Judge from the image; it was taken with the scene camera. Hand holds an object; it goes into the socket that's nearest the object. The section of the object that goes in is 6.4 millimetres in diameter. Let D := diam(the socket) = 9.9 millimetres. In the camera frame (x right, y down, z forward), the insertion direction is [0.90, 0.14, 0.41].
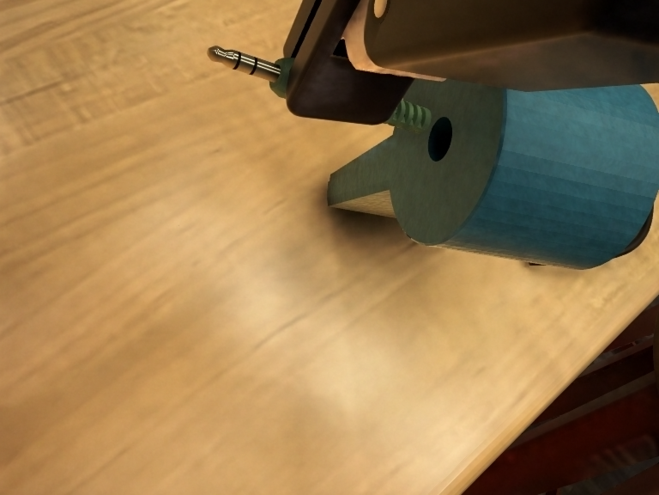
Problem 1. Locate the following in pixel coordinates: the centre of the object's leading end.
(423, 121)
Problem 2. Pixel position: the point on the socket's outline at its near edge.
(451, 141)
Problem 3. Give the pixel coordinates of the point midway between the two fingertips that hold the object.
(329, 93)
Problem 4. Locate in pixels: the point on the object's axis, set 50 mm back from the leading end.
(212, 52)
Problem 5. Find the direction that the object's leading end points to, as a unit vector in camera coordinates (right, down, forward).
[0.85, 0.19, 0.50]
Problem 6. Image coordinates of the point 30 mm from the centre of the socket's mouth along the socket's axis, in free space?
(315, 111)
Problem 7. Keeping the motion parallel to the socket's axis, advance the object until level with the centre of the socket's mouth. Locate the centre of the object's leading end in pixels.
(443, 126)
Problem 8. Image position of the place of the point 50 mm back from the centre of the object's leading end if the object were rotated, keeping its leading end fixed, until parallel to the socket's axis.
(201, 70)
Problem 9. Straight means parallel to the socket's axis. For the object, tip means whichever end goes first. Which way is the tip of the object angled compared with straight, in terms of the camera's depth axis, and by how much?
Away from the camera, 5°
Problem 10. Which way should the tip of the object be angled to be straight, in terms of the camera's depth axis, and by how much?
Toward the camera, 5°
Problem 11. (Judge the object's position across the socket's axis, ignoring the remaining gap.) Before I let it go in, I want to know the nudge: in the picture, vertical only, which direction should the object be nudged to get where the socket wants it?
Down
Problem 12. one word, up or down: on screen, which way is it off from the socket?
up
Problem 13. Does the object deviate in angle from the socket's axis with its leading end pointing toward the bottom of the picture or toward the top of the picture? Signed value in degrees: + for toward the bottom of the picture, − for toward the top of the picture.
+4
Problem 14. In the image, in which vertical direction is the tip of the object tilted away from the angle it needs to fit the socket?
Down
